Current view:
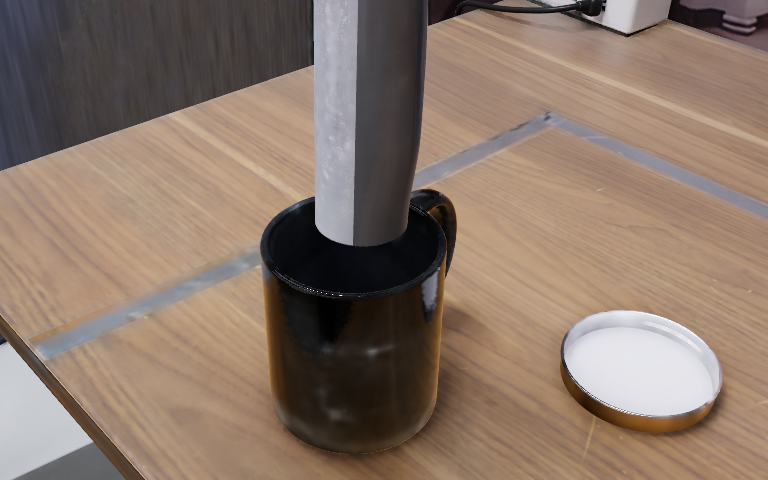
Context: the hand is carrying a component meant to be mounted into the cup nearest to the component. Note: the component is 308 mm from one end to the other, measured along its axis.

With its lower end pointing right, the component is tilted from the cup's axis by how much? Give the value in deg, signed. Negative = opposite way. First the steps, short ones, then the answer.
Lower end at [361, 222]
50 mm back along its center line: [364, 131]
If it were straight, that would be at [361, 132]
The difference has a component of 2.5 px right
At about 2.16 px/mm, that's 2.5 / 2.16 = 1.2 mm
Its upper end leans asin(1.2 / 50) = 1° that way, so its lower end points left
=> -1

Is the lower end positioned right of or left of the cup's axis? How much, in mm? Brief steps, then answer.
Lower end at [361, 222], cup at [353, 239]
Gap along the axis ≈ 4.8 mm
Pushed straight in, it lands at [361, 230]
Its miss has a component of 7.5 px right
Scale that way ≈ 2.02 px/mm
Offset = 7.5 / 2.02 = 3.7 mm
=> Right, 3.7 mm

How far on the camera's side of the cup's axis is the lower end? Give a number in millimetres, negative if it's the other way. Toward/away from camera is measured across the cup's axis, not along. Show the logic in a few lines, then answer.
Lower end at [361, 222], cup at [353, 239]
Gap along the axis ≈ 4.8 mm
Pushed straight in, it lands at [361, 230]
Its miss has a component of 8.5 px away from the camera
Scale that way ≈ 1.15 px/mm
Offset = 8.5 / 1.15 = 7.4 mm
=> -7.4
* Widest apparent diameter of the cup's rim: 172 px
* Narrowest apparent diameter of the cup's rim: 99 px
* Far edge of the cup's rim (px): [354, 193]
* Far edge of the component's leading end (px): [361, 198]
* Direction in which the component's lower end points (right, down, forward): [-0.04, 0.84, 0.55]
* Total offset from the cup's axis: 8.3 mm
